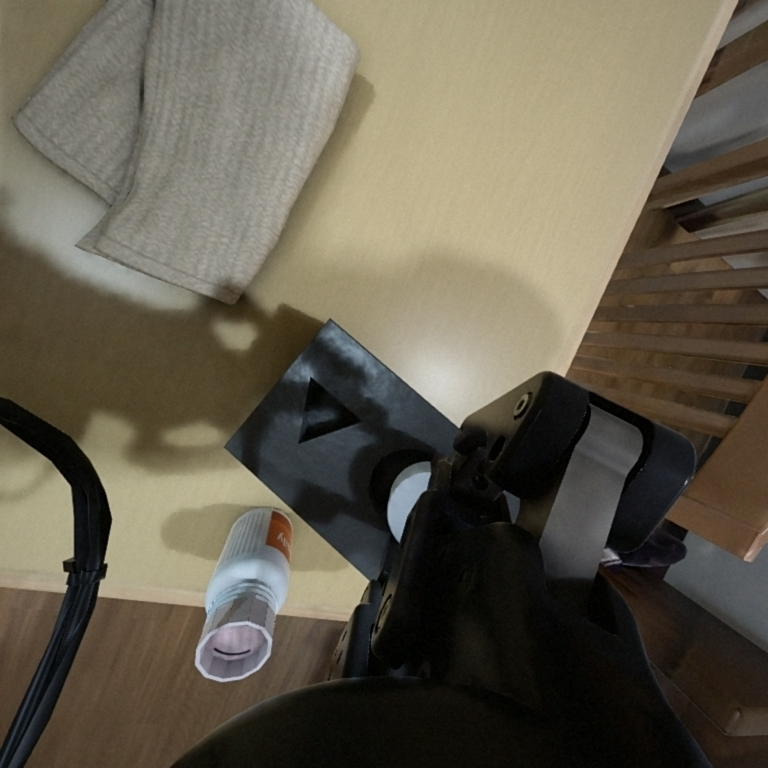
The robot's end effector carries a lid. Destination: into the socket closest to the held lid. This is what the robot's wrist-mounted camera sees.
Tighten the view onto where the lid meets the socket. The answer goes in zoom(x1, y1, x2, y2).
zoom(320, 380, 550, 610)
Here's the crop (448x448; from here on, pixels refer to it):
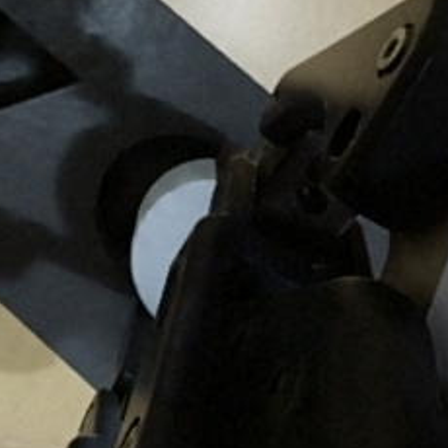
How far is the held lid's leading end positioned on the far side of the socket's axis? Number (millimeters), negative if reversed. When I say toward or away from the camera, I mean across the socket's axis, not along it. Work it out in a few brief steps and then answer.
Leading end at (213, 235), socket at (173, 214)
Gap along the axis ≈ 6.7 mm
Pushed straight in, it lands at (211, 226)
Its miss has a component of 14.8 px further from the camera
Scale that way ≈ 3.36 px/mm
Offset = 14.8 / 3.36 = 4.4 mm
Answer: 4.4
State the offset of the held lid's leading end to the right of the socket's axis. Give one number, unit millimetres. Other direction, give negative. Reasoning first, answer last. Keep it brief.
Leading end at (213, 235), socket at (173, 214)
Gap along the axis ≈ 6.7 mm
Pushed straight in, it lands at (211, 226)
Its miss has a component of 36.3 px to the right
Scale that way ≈ 3.37 px/mm
Offset = 36.3 / 3.37 = 10.8 mm
Answer: 10.8
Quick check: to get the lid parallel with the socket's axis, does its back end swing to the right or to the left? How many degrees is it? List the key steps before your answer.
Leading end at (213, 235)
10 mm back along its center line: (214, 251)
If it were straight, that would be at (216, 251)
The difference has a component of 1.5 px to the left
At about 3.78 px/mm, that's 1.5 / 3.78 = 0.4 mm
Its back end leans asin(0.4 / 10) = 2° that way, so its leading end points to the right
Answer: 2° right
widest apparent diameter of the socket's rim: 163 px
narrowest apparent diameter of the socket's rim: 157 px
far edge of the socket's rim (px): (182, 293)
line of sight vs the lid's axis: 23°
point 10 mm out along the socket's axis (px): (174, 227)
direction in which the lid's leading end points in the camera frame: [0.12, -0.02, 0.99]
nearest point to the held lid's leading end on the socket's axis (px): (174, 223)
